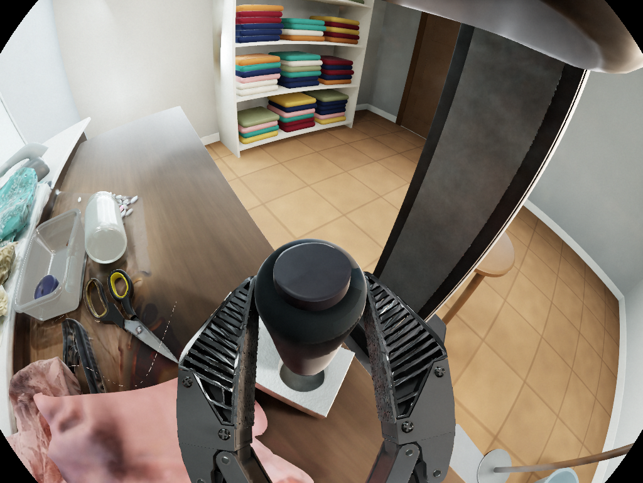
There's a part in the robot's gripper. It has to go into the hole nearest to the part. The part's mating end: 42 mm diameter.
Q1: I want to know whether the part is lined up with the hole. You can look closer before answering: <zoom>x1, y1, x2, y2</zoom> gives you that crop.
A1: <zoom>210, 210, 400, 400</zoom>
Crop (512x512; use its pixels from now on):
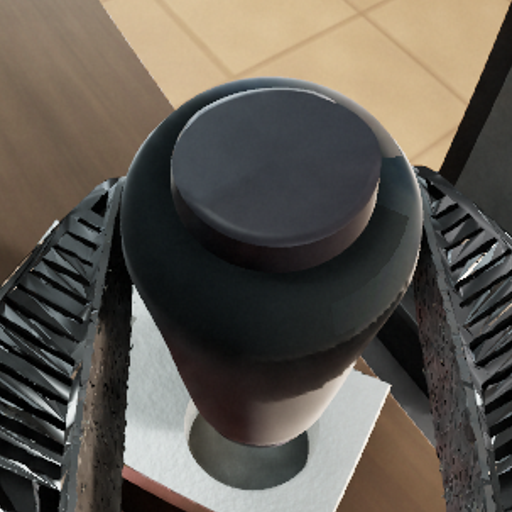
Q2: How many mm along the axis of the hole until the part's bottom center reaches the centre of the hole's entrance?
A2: Unclear from nearly end-on: probably 0 to 23 mm. A look from the side would help.
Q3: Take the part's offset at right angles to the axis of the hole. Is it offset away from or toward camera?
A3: Away
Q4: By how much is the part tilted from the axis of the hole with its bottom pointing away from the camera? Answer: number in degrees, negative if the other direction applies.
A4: +3
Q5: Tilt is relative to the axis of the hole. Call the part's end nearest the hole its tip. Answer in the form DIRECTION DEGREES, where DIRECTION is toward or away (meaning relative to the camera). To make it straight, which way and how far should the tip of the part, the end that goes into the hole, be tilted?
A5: toward 3
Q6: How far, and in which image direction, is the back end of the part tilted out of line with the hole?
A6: 2° to the left
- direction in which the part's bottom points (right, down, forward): [-0.07, 0.64, 0.77]
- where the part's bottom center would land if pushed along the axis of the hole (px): (257, 399)
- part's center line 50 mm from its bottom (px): (262, 341)
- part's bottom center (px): (259, 391)
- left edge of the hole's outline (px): (185, 412)
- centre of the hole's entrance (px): (252, 425)
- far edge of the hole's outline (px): (262, 364)
